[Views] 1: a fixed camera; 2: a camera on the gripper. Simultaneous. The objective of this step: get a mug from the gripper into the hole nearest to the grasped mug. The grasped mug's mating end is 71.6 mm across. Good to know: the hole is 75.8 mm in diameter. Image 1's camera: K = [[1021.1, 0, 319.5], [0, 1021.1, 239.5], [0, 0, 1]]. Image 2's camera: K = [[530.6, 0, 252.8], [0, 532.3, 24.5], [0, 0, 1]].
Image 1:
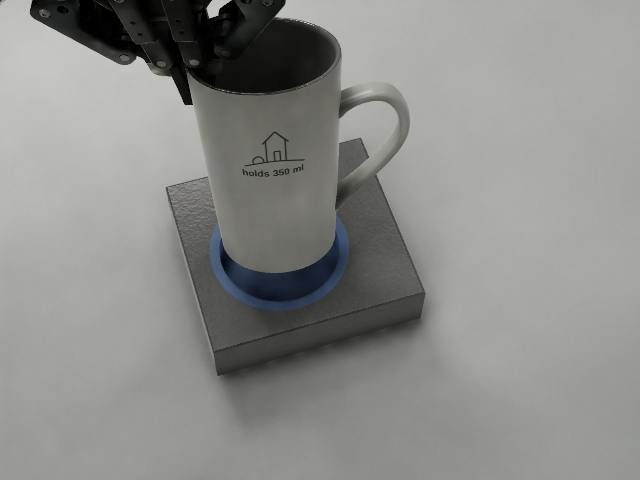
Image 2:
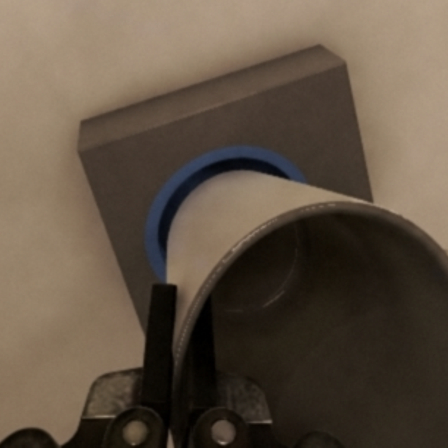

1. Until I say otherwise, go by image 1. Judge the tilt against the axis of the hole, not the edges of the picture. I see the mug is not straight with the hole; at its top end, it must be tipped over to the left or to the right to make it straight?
It must be tipped to the right.
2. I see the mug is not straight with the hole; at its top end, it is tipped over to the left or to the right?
It is tipped to the left.
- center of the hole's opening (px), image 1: [279, 248]
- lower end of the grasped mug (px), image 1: [278, 236]
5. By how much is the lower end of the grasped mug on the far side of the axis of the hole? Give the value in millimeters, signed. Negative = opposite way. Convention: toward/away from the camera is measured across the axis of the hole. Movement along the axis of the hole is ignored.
0.0
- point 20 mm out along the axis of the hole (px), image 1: [278, 231]
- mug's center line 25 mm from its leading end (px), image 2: [250, 259]
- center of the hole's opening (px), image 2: [233, 226]
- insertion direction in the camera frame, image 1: [-0.01, 0.51, 0.86]
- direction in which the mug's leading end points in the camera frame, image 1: [0.04, 0.77, 0.64]
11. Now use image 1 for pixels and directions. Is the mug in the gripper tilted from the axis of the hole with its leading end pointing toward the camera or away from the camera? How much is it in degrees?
toward, 20°
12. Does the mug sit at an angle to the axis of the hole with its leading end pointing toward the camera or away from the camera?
toward
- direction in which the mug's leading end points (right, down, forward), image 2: [-0.22, 0.14, 0.97]
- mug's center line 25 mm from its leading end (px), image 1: [276, 204]
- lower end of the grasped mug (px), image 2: [239, 244]
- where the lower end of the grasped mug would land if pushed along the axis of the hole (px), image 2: [233, 227]
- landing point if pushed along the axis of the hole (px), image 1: [279, 248]
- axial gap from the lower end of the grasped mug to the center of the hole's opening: 14.8 mm
